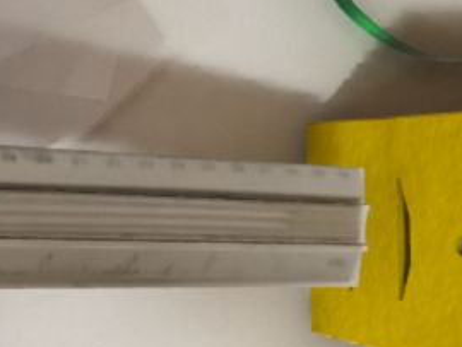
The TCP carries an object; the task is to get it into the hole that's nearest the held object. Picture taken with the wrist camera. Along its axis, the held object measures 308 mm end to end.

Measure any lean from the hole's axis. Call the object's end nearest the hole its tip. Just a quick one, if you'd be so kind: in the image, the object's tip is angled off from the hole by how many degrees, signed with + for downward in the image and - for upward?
+2.8°
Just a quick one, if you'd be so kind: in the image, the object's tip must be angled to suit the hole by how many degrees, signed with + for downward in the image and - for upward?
-2.8°
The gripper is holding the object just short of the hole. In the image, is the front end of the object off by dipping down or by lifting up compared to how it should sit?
down
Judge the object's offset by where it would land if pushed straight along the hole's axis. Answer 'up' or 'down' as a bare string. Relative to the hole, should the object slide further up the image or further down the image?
down
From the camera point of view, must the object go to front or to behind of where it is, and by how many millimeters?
To behind, 6.0 mm
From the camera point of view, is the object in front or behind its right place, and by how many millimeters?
In front, 6.0 mm
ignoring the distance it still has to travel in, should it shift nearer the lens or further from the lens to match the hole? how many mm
further from the lens, 6.0 mm
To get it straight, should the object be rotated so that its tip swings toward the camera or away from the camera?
Toward the camera
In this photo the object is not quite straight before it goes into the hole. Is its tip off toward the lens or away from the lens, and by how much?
Away from the lens, 19.0°
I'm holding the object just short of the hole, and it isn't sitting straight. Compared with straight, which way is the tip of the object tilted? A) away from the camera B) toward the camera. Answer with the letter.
A
